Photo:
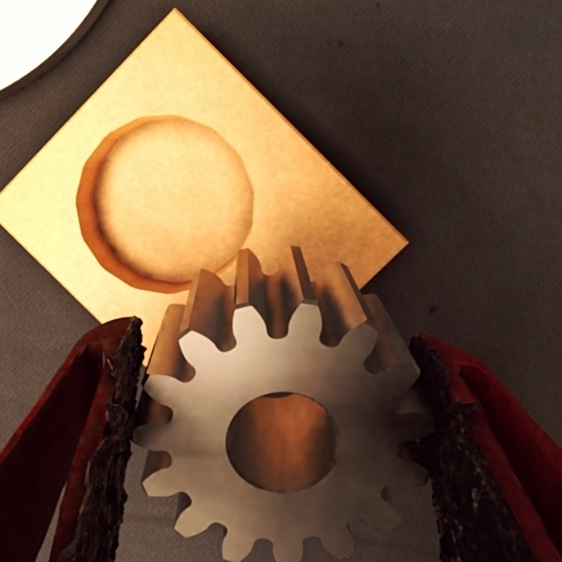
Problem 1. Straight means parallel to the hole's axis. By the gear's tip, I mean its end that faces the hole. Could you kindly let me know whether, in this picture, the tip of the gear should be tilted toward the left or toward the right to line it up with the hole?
The tip should be tilted toward the right.
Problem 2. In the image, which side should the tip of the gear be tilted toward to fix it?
Right
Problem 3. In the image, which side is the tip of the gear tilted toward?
Left
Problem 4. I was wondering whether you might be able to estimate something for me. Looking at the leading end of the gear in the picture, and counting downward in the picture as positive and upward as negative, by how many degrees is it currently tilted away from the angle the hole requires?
-9°
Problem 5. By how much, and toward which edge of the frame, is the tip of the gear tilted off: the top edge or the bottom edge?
9° toward the top edge
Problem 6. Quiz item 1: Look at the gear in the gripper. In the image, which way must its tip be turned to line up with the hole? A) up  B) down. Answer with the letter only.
B
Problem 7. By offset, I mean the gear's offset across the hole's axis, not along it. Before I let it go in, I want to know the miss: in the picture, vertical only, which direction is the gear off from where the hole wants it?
Down
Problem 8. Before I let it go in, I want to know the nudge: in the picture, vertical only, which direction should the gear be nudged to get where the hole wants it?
Up
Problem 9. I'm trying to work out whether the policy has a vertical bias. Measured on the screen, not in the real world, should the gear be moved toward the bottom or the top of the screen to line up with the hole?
Top
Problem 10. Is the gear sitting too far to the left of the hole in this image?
No
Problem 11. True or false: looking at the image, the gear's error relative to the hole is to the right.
True
